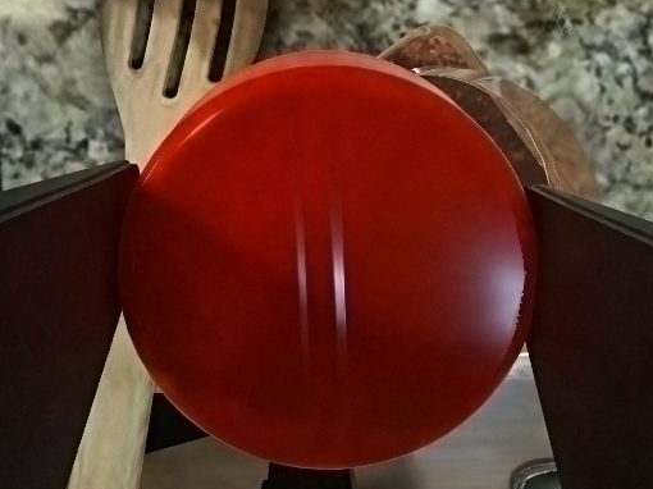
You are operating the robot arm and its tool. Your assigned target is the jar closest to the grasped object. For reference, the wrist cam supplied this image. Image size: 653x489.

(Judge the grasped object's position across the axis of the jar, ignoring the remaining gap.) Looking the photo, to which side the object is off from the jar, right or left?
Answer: Left
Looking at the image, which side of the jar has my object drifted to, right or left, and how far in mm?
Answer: Left, 21 mm
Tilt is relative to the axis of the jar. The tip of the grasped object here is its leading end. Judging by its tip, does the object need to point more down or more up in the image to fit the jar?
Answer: down
